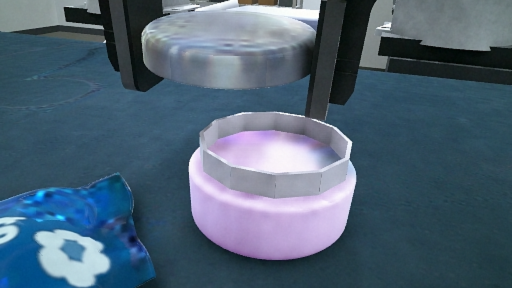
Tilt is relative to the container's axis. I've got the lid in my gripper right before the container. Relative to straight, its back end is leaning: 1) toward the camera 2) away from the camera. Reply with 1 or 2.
1
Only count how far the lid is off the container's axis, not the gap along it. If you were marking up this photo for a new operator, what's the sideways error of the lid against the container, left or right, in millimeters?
Left, 16.9 mm
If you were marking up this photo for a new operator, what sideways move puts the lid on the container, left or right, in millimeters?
Right, 16.9 mm
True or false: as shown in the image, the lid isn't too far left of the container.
False
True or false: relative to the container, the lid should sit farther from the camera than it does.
False
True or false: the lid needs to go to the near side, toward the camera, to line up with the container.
True
